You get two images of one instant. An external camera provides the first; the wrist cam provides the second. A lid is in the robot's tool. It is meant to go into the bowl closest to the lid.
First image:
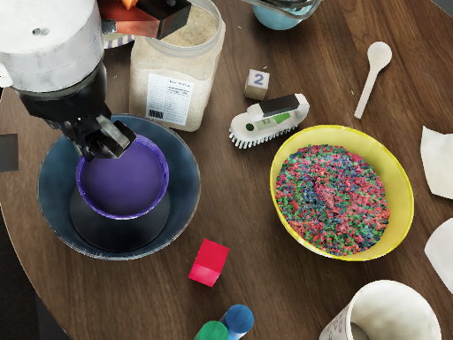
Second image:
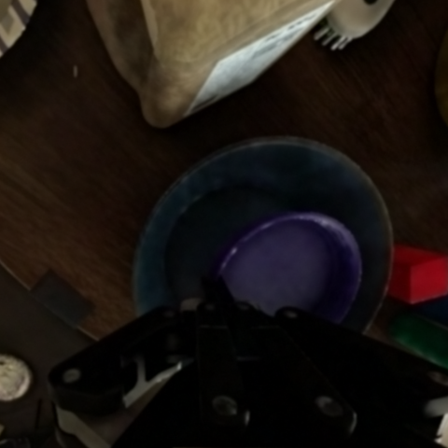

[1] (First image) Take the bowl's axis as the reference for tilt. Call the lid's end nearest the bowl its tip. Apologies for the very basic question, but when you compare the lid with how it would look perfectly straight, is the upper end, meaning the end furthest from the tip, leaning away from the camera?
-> No
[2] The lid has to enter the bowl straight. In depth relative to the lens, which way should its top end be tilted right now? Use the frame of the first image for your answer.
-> Away from the lens
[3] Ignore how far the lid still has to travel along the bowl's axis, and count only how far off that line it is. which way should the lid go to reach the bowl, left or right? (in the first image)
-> left
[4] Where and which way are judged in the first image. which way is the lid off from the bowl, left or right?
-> right
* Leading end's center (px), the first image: (123, 178)
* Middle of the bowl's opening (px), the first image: (120, 182)
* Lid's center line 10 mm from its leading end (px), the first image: (123, 175)
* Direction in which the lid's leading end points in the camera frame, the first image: [-0.19, 0.32, 0.93]
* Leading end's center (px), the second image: (272, 283)
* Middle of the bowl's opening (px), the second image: (263, 282)
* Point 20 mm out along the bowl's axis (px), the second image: (277, 292)
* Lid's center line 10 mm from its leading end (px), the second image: (281, 290)
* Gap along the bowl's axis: 9.1 mm
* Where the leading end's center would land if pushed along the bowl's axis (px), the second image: (266, 279)
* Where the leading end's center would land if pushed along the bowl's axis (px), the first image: (123, 182)
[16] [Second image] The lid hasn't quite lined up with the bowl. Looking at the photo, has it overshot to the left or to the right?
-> It has overshot to the right.
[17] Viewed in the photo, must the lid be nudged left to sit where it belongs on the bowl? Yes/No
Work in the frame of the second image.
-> Yes
